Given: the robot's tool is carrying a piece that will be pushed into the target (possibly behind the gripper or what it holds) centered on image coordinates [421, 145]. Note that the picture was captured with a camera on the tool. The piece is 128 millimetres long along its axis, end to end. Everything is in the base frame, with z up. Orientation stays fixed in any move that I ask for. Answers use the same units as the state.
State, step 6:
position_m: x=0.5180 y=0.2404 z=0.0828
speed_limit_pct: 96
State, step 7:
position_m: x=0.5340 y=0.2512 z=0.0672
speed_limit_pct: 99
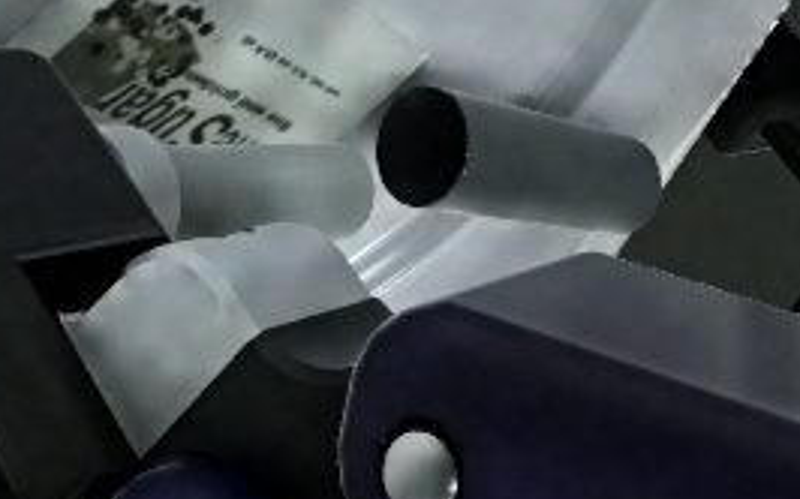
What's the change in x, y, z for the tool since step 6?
x=0.0160 y=0.0108 z=-0.0156
